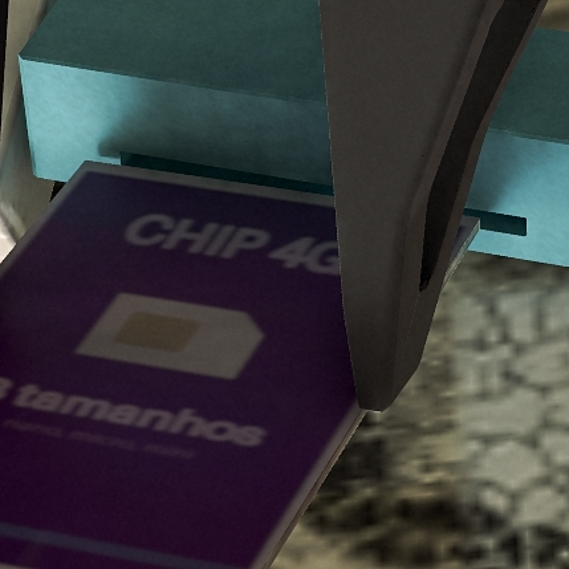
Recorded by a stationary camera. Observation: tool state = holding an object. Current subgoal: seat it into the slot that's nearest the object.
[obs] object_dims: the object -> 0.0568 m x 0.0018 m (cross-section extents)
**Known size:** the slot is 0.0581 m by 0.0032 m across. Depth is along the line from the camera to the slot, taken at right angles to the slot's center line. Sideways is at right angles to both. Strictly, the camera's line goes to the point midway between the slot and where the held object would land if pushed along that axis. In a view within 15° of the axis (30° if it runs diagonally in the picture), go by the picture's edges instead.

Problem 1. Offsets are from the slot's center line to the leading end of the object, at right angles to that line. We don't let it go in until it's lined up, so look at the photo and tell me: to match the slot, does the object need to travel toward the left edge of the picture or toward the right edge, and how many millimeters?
Toward the right edge, 5 mm
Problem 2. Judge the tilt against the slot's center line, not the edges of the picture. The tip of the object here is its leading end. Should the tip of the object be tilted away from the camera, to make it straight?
No
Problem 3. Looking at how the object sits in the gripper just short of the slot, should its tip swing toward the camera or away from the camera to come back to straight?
Its tip should swing 6° toward the camera.
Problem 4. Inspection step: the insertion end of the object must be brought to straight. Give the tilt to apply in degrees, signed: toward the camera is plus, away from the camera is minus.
6°
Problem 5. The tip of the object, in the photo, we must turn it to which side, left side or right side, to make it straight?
left
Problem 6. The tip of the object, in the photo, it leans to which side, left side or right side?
right
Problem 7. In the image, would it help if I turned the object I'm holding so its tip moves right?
No
